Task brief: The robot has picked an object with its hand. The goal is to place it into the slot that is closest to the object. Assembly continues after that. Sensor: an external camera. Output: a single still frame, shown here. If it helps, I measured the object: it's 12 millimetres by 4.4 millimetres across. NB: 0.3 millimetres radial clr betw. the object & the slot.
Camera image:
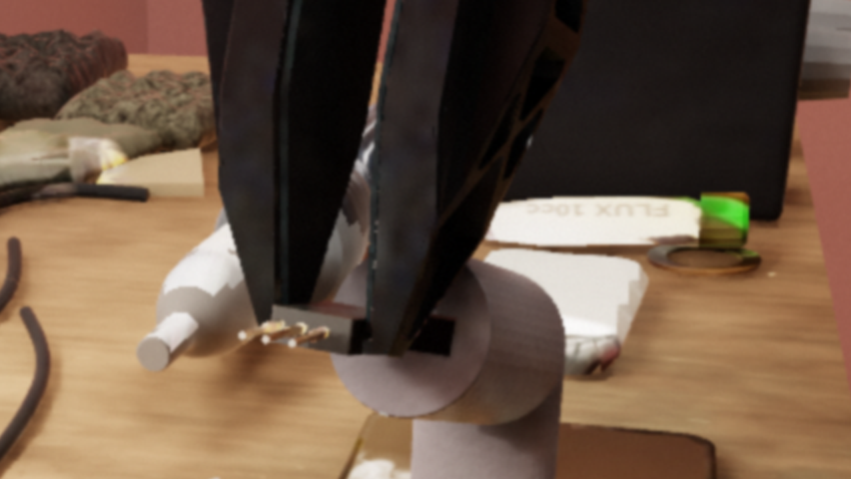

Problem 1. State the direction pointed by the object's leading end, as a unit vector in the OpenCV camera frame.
[0.46, -0.15, 0.88]
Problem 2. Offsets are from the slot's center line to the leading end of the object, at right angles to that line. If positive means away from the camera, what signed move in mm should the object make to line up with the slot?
-4 mm
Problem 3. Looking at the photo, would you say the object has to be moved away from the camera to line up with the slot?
No
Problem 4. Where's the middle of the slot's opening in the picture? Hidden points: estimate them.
(407, 330)
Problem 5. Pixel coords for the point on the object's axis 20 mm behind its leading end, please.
(305, 332)
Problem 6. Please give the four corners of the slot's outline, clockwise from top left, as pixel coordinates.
(366, 304), (456, 317), (449, 356), (359, 342)
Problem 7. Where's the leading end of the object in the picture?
(367, 325)
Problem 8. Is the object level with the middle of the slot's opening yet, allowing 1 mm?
no
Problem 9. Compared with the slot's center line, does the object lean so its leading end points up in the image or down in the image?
up
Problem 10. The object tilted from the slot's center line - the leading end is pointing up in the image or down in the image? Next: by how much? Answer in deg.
6 degrees up
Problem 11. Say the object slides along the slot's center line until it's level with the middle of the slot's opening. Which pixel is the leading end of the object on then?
(381, 328)
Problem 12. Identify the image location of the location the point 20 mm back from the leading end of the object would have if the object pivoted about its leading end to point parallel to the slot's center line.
(306, 313)
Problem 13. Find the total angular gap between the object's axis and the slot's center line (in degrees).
7
